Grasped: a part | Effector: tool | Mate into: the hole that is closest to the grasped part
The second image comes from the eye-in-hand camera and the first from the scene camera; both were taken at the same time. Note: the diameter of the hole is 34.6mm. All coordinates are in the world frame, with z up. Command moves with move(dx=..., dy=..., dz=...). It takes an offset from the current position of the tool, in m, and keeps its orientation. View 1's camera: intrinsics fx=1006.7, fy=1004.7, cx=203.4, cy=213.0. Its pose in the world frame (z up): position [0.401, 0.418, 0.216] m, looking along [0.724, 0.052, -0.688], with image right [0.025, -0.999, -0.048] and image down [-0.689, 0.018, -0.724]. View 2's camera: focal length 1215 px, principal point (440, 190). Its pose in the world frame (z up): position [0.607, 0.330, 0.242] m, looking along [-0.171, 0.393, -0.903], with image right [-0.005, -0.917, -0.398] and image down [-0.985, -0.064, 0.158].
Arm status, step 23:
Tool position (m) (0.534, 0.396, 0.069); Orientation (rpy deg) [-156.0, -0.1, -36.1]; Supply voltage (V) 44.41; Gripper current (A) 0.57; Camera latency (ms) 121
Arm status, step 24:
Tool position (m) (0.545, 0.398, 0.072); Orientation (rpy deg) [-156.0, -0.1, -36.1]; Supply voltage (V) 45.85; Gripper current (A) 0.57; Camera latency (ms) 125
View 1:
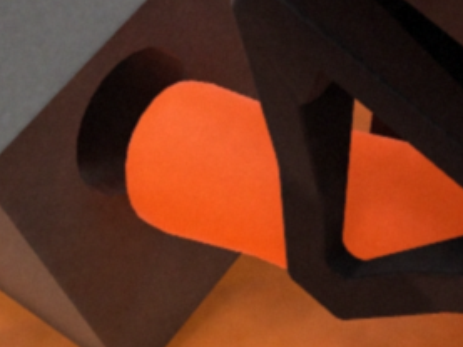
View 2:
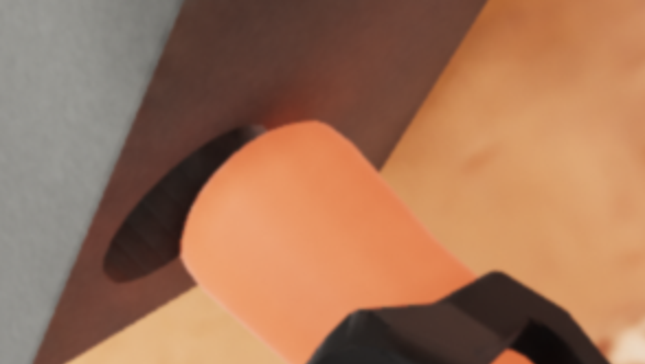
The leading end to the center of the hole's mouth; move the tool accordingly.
move(dx=-0.001, dy=0.006, dz=0.009)

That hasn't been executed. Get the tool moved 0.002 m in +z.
move(dx=0.000, dy=0.000, dz=0.002)
